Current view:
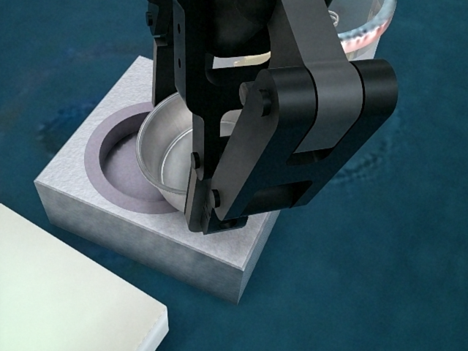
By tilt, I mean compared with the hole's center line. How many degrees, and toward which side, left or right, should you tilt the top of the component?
16 degrees, right
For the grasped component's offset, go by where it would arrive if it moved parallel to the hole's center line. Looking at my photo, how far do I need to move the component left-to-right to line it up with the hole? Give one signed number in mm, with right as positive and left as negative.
-23.1 mm
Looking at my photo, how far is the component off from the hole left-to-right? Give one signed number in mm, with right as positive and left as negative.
+23.1 mm
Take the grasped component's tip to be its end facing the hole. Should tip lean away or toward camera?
toward
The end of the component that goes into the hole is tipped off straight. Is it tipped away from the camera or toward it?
away
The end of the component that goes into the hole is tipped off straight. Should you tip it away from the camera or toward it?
toward
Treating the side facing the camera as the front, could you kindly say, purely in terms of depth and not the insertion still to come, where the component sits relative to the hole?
In front of it
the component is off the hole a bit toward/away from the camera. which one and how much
toward, 13.9 mm
